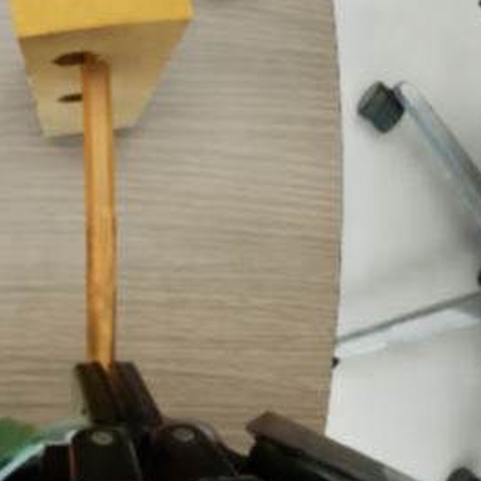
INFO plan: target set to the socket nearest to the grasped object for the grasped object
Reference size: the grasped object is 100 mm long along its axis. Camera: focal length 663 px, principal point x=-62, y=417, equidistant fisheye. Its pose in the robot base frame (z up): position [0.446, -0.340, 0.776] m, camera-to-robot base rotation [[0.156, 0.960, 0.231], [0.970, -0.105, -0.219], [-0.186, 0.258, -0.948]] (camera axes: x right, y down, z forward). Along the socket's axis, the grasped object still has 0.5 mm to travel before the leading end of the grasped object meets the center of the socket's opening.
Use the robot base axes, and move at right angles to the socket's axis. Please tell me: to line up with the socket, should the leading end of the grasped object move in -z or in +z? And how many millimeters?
3.9 mm +z
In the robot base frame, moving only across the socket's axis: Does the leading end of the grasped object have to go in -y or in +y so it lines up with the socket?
-y
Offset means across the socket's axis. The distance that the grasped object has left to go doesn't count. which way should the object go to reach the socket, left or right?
left
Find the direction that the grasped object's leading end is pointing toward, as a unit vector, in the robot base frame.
[-0.99, 0.12, 0.02]
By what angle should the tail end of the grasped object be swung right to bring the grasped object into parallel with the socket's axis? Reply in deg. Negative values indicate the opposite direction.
7
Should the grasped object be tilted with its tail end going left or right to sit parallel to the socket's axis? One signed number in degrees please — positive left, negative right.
-7
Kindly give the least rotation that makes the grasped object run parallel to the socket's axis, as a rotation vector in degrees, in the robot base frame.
[0, -1, 7]
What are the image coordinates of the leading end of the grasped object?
x=95, y=62
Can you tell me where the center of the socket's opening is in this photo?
x=75, y=58
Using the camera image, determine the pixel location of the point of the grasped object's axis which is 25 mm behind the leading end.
x=99, y=158
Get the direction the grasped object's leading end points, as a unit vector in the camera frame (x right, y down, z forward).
[-0.04, -0.96, -0.28]
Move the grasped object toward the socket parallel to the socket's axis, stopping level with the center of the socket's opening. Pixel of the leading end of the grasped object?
x=94, y=60
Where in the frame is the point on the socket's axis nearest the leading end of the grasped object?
x=75, y=60
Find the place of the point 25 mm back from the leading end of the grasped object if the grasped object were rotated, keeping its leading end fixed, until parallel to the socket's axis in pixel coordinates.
x=112, y=157
